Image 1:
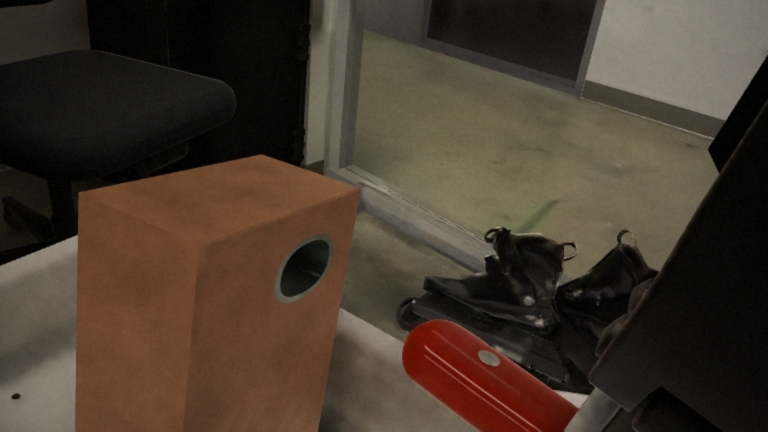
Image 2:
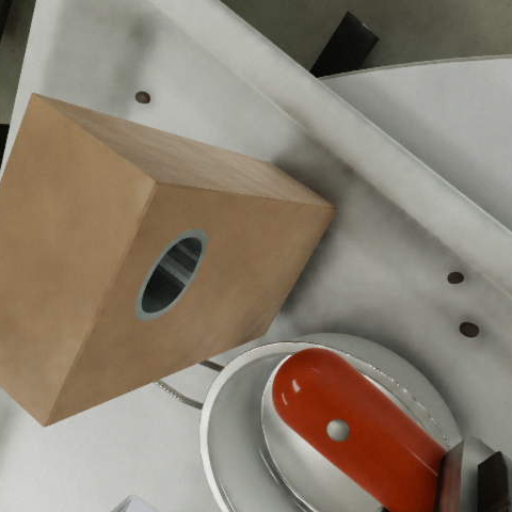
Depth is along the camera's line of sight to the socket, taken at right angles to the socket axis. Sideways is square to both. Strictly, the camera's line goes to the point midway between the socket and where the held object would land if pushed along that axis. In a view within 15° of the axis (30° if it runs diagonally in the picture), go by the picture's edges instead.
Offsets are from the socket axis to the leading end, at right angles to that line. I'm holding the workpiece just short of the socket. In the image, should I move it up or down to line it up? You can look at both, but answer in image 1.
up

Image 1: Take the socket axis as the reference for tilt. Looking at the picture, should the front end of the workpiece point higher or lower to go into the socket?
lower

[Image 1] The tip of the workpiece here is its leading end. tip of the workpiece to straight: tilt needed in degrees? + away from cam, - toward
-3°

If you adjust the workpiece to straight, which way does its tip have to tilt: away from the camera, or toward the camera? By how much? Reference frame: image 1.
Toward the camera, 3 degrees
